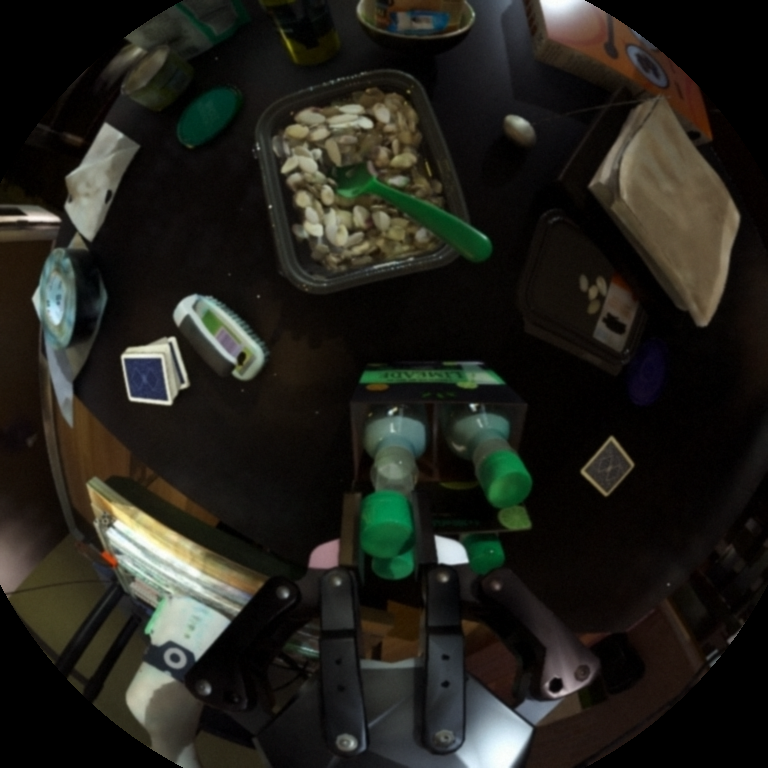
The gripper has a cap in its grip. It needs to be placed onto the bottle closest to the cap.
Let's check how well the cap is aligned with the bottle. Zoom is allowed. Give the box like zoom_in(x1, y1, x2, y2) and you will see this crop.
zoom_in(340, 470, 440, 570)
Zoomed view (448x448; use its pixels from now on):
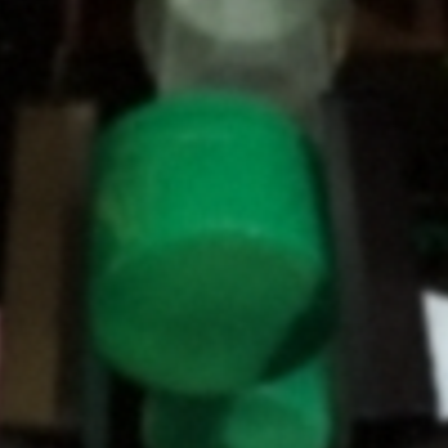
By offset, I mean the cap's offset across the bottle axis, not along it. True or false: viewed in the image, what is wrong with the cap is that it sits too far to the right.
False
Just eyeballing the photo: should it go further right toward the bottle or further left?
It should go further right.
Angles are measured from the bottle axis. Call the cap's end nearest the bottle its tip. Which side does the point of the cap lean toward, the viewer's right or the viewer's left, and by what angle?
The viewer's left, 5°
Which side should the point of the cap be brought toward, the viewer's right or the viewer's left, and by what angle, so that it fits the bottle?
The viewer's right, 5°
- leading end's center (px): (202, 182)
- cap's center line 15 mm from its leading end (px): (209, 284)
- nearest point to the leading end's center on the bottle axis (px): (238, 185)
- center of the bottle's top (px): (240, 123)
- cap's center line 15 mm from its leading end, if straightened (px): (195, 284)
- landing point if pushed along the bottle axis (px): (206, 120)
